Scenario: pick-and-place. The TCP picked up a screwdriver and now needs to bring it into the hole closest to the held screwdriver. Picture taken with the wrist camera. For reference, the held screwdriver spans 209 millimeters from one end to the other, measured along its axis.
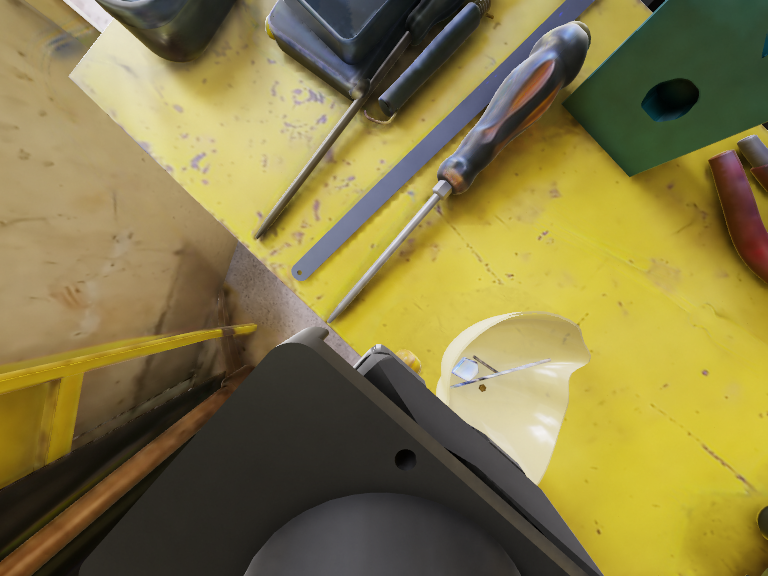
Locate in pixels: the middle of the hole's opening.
(667,101)
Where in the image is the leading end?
(414,355)
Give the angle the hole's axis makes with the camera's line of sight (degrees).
39°
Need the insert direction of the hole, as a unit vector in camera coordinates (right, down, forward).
[0.71, -0.70, -0.06]
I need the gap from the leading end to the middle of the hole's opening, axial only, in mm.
201.2 mm
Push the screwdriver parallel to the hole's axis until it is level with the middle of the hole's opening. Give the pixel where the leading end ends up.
(675,106)
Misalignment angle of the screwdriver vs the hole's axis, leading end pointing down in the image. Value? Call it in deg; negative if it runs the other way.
-4
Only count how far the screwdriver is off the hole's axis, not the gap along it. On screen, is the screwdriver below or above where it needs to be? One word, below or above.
below
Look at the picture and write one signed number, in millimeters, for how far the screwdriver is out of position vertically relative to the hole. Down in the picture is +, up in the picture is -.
+4.8 mm
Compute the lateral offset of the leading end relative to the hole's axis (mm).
4.8 mm
